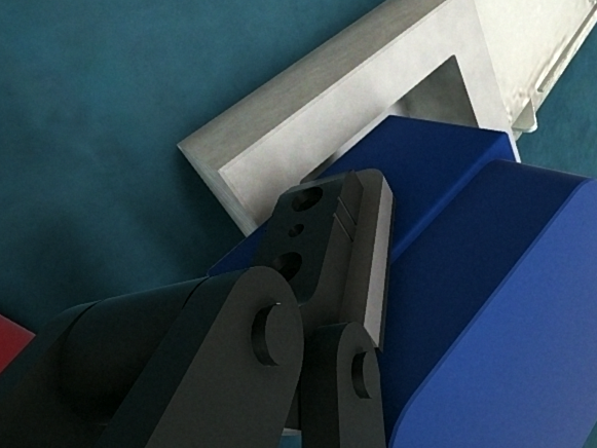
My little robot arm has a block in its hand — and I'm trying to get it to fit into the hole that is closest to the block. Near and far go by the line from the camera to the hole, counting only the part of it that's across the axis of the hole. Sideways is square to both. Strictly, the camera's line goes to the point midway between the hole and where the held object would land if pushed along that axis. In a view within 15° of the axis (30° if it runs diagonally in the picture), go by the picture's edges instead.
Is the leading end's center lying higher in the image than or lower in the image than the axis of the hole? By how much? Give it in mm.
27 mm lower
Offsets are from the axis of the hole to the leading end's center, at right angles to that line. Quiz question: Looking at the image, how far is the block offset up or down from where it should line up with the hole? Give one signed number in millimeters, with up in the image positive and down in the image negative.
-27 mm
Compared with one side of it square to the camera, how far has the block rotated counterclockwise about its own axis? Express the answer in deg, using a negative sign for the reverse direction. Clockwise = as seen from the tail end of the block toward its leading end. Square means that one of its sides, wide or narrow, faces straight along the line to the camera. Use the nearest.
-19
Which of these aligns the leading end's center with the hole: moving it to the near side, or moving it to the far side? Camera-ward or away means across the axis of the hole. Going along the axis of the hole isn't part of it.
far side
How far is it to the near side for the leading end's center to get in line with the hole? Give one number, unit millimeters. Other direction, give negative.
-14
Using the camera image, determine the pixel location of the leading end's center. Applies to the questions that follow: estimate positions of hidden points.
(358, 266)
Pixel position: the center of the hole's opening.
(421, 195)
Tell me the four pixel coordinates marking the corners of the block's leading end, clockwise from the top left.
(204, 272), (390, 112), (458, 261), (328, 412)
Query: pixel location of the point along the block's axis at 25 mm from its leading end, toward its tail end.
(420, 305)
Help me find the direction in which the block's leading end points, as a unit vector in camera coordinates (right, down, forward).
[-0.57, -0.16, 0.81]
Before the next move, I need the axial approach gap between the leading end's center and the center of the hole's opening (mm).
2
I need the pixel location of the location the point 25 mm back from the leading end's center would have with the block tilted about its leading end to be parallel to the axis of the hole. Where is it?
(420, 306)
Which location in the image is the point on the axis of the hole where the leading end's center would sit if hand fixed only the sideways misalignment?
(425, 196)
